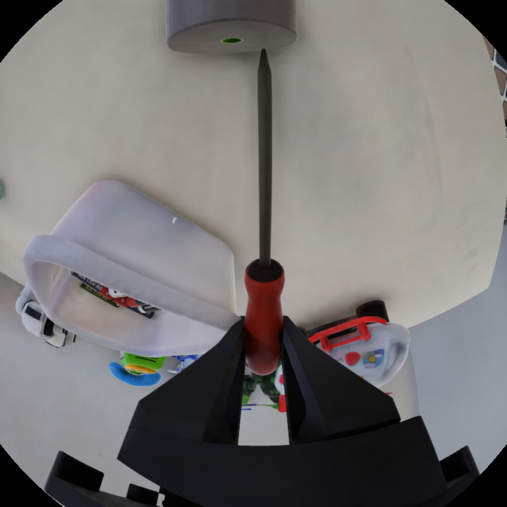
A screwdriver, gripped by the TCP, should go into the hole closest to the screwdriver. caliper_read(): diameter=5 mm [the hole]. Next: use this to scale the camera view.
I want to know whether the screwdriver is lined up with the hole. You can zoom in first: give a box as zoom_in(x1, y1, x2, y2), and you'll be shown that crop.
zoom_in(210, 20, 320, 130)
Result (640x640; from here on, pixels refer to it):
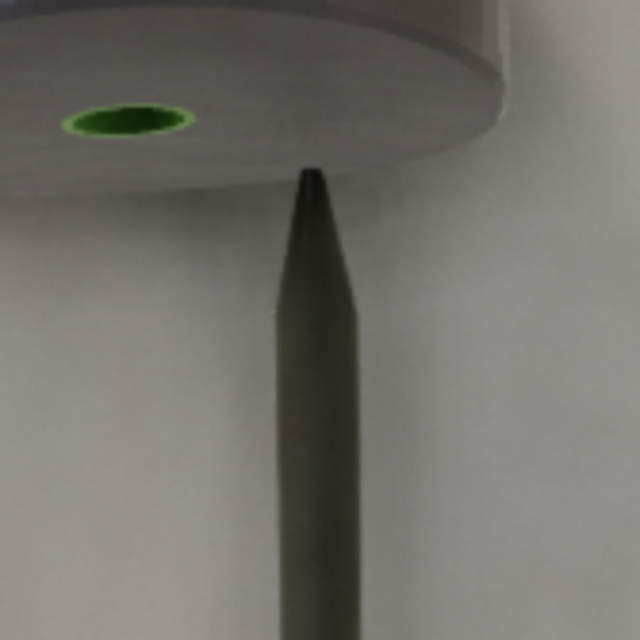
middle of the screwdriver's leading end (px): (311, 171)
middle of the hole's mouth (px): (128, 121)
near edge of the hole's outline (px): (124, 107)
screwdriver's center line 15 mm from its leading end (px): (317, 455)
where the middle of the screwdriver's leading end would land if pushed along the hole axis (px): (310, 123)
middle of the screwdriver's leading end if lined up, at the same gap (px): (130, 170)

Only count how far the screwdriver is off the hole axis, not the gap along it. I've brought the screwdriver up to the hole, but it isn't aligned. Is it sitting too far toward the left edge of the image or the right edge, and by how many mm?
The right edge, 8.2 mm

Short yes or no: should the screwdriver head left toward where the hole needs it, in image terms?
Yes

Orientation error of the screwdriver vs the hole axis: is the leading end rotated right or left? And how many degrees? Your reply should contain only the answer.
0°

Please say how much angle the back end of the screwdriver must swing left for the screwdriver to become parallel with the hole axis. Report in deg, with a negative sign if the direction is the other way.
0

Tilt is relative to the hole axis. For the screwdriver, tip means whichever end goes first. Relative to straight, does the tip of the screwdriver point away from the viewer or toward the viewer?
away

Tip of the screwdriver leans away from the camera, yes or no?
Yes

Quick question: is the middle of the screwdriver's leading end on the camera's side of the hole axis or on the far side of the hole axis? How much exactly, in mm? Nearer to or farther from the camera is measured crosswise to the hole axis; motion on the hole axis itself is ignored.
far side, 1.4 mm

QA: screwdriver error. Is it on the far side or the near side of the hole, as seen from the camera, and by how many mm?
Far side, 1.4 mm
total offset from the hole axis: 8.3 mm
